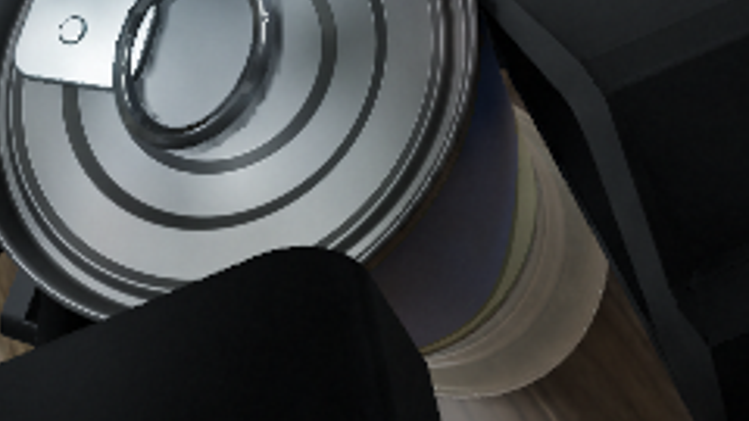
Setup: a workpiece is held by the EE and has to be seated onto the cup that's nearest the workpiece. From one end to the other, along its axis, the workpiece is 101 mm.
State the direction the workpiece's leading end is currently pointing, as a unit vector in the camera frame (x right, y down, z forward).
[0.23, 0.41, 0.88]

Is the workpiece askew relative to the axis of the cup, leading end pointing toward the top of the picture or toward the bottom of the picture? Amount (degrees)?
4.5° down

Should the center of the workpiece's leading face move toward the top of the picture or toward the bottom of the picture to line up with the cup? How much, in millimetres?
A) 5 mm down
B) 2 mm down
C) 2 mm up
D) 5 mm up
B

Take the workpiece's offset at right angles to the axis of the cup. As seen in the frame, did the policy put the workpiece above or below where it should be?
Above

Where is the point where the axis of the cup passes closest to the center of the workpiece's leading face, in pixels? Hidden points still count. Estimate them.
(400, 209)

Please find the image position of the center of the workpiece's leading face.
(390, 201)

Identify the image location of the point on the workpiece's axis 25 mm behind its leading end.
(362, 177)

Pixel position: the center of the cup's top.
(406, 212)

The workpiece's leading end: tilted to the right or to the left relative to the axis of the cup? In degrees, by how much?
1.3° right

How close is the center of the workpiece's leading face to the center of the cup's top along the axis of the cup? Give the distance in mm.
Unclear when looking along the axis: probably 0 to 19 mm. A look from the side would help.

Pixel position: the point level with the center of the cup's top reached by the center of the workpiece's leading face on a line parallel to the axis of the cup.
(396, 204)
